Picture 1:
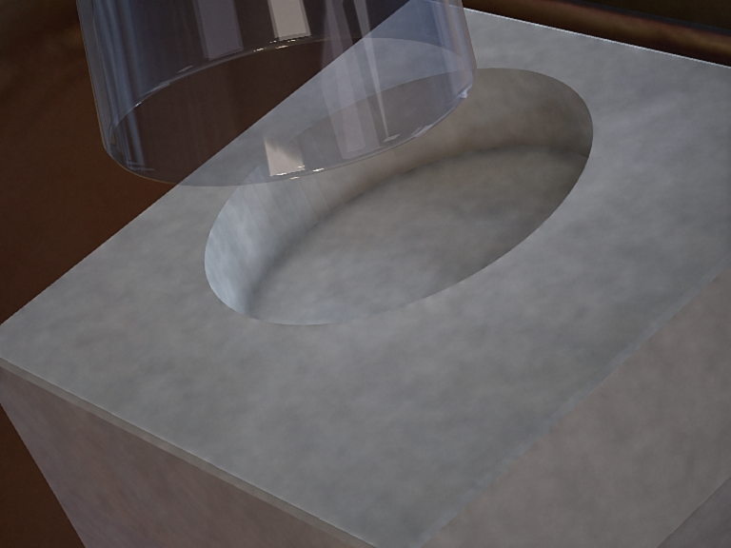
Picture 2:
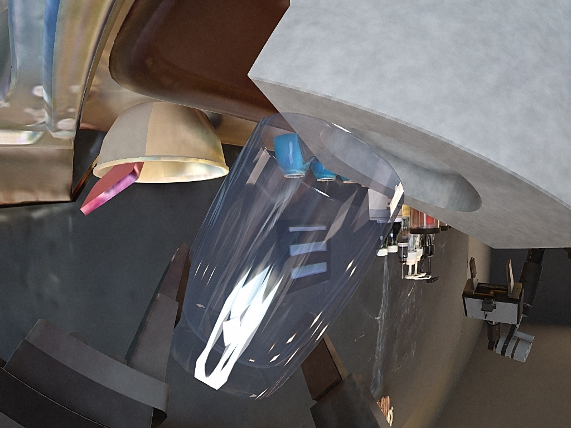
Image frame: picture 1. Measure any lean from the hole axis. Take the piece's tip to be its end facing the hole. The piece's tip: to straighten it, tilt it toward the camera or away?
Away, by 6.0°.
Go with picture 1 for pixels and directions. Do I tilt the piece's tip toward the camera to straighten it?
No.
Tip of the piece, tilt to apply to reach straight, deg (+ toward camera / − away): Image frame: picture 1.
-6.0°
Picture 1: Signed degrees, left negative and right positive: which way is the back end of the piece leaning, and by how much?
+12.7°
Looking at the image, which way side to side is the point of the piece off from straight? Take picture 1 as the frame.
Left
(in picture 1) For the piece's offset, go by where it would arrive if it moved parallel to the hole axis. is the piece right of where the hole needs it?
no
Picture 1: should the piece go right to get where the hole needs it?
yes
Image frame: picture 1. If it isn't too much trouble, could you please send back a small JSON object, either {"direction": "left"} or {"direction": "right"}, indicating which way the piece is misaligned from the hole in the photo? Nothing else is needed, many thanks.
{"direction": "left"}
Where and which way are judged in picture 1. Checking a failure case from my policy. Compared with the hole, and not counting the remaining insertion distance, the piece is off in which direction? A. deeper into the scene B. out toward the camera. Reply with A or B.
A
